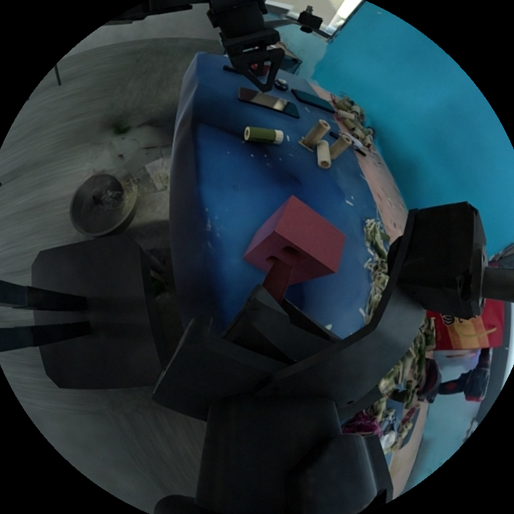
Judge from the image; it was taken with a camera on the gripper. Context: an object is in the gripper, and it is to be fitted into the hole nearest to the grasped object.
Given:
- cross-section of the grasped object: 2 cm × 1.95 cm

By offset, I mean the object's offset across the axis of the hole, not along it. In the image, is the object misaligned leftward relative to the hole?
Yes
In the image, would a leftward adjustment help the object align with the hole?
No
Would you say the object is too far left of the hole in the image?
Yes
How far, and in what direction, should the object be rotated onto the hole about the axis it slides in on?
14 degrees clockwise
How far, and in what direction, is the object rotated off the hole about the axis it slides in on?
14 degrees counterclockwise
